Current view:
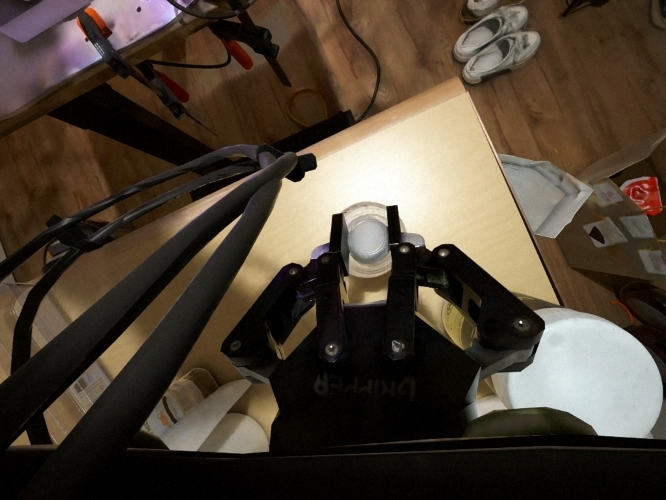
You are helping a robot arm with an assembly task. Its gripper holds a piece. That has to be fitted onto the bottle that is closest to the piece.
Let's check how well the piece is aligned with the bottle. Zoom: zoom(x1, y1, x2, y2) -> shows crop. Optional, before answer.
zoom(330, 190, 430, 290)
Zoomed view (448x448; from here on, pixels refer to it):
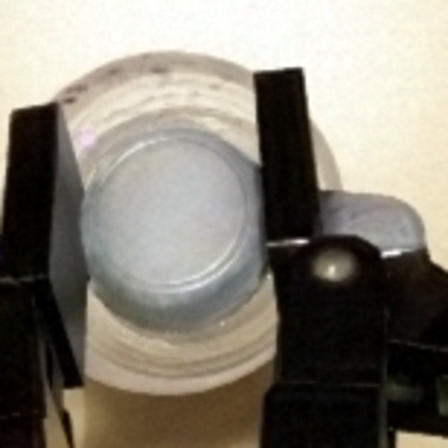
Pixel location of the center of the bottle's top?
x=152, y=213
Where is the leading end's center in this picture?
x=179, y=235
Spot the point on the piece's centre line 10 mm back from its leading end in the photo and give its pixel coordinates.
x=170, y=215
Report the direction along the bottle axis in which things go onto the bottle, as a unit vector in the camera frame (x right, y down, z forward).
[0.14, -0.01, 0.99]
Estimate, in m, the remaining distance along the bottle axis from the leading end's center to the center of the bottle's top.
Hard to tell when looking along the axis: roughly 0.0000 to 0.0230 m. A side view would settle it.
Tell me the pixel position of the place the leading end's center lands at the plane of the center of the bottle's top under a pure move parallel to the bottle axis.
x=180, y=235
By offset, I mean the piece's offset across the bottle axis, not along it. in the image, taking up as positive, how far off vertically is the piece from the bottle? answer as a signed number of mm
-3.4 mm
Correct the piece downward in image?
No
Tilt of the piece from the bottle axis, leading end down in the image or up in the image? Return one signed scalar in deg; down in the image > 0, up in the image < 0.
+15
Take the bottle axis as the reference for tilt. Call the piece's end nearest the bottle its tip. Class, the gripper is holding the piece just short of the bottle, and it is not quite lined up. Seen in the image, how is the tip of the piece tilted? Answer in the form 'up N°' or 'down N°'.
down 15°
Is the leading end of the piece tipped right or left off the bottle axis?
Right
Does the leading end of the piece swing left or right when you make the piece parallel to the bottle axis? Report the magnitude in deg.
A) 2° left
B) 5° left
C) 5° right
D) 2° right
B
